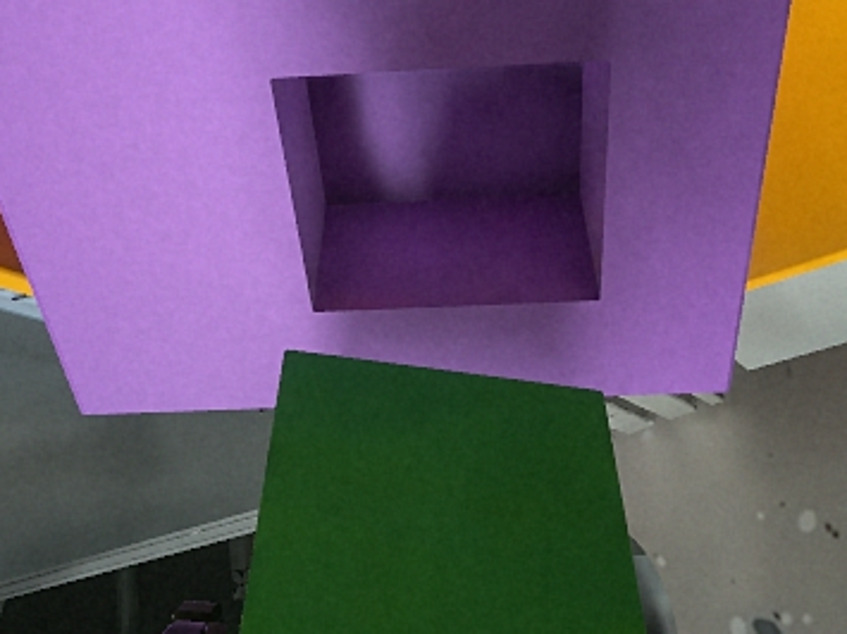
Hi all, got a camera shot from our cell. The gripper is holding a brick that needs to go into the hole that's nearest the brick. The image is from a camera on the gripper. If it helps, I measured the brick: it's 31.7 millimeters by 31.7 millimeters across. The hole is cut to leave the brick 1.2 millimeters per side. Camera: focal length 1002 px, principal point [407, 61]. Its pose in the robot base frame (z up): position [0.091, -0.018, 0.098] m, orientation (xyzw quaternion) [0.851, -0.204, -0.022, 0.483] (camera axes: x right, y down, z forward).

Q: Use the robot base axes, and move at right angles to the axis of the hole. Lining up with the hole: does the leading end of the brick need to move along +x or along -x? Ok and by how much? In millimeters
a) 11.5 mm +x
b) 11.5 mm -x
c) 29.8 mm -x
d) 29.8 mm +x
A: a
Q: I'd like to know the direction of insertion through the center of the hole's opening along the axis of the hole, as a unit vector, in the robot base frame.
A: [0.00, -0.43, -0.90]
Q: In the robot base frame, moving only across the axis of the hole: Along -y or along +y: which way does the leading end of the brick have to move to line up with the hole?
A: +y
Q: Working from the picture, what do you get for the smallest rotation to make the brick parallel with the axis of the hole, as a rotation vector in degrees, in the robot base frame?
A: [1, 0, 0]
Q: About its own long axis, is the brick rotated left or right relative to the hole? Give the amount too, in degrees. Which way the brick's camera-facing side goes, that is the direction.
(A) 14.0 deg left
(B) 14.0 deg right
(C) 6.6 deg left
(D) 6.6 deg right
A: B
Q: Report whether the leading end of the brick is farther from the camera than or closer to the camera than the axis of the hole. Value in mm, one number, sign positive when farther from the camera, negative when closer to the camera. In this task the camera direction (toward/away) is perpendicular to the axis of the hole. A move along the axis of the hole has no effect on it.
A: 21.8
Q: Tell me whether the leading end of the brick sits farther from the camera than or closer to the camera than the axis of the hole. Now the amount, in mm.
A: 21.8 mm farther
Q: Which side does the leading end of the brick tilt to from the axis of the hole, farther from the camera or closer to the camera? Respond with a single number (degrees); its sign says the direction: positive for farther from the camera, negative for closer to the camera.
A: 1.3
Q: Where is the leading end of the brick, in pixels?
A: [418, 468]
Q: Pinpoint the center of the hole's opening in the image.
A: [447, 198]
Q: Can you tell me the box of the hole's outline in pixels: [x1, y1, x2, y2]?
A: [269, 59, 611, 312]
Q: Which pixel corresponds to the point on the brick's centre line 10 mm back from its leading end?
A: [416, 559]
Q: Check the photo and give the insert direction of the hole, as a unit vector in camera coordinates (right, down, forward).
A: [0.02, -0.56, 0.83]
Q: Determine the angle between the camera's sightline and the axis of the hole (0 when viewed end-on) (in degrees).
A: 41.5
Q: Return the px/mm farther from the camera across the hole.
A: 6.9
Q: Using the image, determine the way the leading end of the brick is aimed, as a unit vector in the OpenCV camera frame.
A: [0.02, -0.54, 0.84]
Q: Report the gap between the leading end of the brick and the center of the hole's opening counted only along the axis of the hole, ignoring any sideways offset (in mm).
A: 18.2
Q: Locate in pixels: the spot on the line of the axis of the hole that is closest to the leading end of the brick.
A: [451, 328]
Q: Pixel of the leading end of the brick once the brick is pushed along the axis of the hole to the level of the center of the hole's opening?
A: [419, 334]
